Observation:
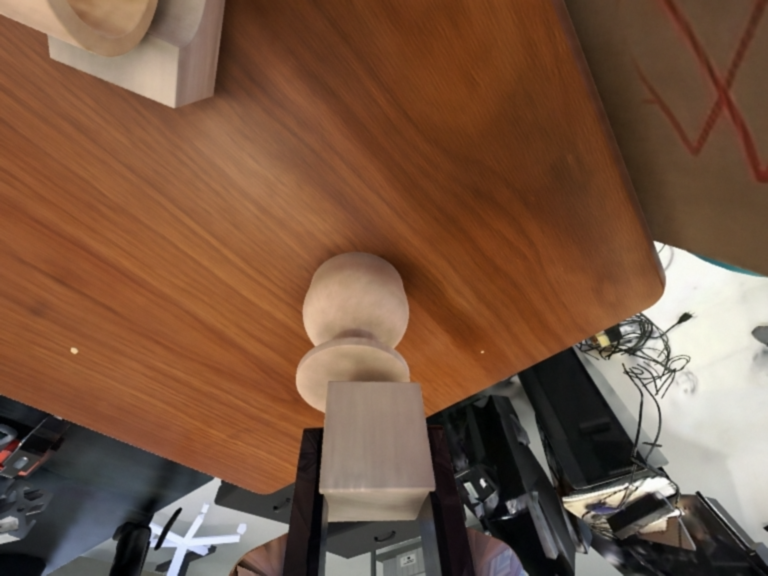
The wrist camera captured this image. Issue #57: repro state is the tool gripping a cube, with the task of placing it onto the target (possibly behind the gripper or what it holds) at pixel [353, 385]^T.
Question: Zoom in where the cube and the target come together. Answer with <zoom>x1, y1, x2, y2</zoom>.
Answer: <zoom>210, 310, 470, 570</zoom>
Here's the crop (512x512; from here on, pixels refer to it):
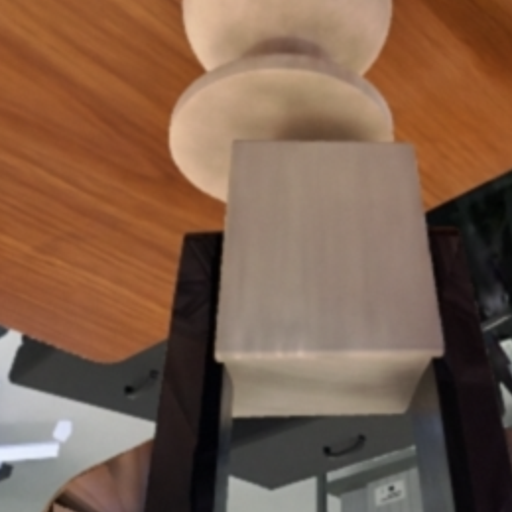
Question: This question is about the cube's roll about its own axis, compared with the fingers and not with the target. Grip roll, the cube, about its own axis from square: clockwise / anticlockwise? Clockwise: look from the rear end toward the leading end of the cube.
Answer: Clockwise
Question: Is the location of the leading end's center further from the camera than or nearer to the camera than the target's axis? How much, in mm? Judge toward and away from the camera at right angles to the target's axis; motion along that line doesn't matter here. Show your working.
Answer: Leading end at [316, 184], target at [282, 148]
Gap along the axis ≈ 9.4 mm
Pushed straight on, it lands at [316, 139]
Its miss has a component of 9.1 px nearer to the camera
Scale that way ≈ 3.54 px/mm
Offset = 9.1 / 3.54 = 2.6 mm
Final answer: 2.6 mm nearer
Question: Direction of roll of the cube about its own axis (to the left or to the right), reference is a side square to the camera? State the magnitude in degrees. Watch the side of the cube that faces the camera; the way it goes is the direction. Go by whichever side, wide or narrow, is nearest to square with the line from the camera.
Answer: 5° right
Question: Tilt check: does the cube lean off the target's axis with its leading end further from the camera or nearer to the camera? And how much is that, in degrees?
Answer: 7° nearer
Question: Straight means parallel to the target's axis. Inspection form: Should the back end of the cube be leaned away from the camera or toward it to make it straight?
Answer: The back end should be leaned 7° toward the camera.
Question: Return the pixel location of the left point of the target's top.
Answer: [168, 148]
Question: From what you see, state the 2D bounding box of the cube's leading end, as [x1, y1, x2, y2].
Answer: [231, 136, 414, 224]
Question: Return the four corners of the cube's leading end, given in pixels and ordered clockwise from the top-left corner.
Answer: [231, 136], [414, 140], [385, 224], [231, 222]
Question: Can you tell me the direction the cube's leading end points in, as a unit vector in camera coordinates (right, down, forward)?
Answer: [-0.04, -0.68, 0.73]
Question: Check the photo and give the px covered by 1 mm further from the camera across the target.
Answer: 3.5
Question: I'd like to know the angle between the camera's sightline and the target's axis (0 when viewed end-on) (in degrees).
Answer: 52
